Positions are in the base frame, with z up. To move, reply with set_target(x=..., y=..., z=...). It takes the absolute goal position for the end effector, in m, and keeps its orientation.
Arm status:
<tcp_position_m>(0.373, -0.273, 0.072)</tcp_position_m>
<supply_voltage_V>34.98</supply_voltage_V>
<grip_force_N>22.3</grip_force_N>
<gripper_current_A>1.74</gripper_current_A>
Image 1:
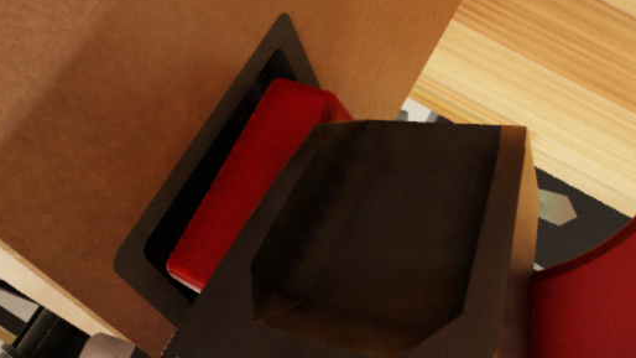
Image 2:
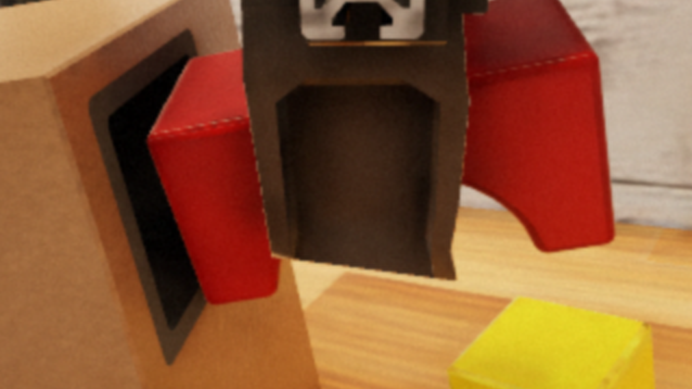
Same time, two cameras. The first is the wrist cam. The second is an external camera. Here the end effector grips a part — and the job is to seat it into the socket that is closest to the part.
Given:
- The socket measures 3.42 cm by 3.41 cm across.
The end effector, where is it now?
(0.373, -0.273, 0.072)
